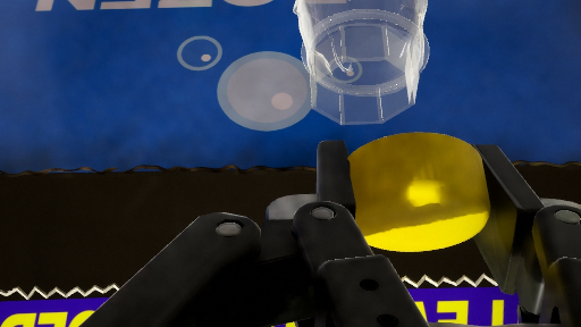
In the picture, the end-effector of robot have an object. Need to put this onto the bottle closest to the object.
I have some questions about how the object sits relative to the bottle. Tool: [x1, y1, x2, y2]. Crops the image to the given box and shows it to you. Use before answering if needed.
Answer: [230, 0, 520, 290]
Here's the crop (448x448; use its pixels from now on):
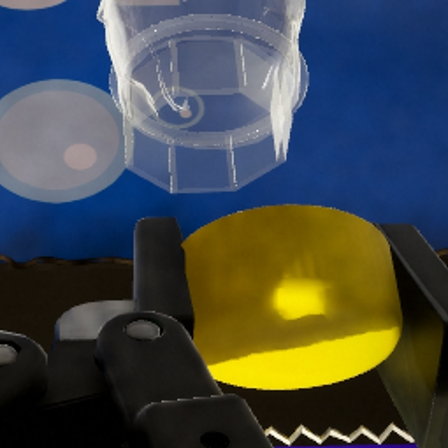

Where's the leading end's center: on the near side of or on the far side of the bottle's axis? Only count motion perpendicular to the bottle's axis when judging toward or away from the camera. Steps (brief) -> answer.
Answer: Leading end at (279, 262), bottle at (206, 144)
Gap along the axis ≈ 22.7 mm
Pushed straight on, it lands at (266, 153)
Its miss has a component of 15.2 px to the far side
Scale that way ≈ 3.55 px/mm
Offset = 15.2 / 3.55 = 4.3 mm
=> far side

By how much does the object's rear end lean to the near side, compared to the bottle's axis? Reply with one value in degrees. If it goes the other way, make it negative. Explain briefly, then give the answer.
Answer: If it were straight, the object would be seen about 59° from end-on
It's seen about 59° from end-on
Its rear end leans 59 - 59 = 0°
=> 0

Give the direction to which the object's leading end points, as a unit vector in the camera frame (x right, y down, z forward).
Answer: [0.00, -0.85, 0.53]

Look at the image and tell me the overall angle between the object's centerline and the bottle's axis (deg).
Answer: 0
